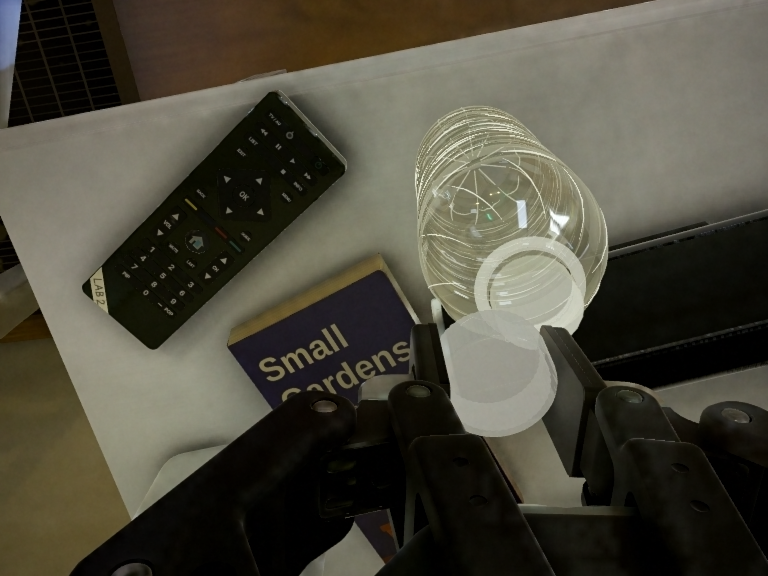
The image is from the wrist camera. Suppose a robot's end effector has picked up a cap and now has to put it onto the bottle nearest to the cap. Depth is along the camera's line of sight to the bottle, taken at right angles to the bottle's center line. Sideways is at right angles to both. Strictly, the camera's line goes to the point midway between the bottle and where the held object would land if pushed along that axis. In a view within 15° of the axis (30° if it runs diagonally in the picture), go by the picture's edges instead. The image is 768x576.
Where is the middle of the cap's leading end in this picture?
(489, 360)

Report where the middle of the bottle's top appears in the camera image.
(539, 310)

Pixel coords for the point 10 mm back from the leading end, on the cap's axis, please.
(495, 381)

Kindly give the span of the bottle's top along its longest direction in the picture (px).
91 px

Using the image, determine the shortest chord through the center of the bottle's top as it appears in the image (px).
79 px

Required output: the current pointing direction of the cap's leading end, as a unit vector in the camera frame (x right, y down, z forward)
[0.00, -0.40, 0.92]

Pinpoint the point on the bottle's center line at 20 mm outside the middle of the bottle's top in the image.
(554, 345)

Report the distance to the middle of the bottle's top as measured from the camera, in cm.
17.8 cm

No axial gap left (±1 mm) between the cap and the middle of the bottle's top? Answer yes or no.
no

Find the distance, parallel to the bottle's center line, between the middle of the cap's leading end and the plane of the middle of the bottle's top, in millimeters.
13.6 mm

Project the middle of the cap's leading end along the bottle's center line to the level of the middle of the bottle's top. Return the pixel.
(483, 336)

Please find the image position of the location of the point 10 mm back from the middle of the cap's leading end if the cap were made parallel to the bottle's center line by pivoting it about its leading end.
(494, 381)

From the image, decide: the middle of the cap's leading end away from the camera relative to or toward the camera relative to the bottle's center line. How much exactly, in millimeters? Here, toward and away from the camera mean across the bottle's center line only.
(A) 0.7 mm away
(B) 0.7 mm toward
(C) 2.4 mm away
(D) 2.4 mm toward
C

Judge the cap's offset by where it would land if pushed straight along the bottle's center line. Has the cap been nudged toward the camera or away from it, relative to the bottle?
Away from it
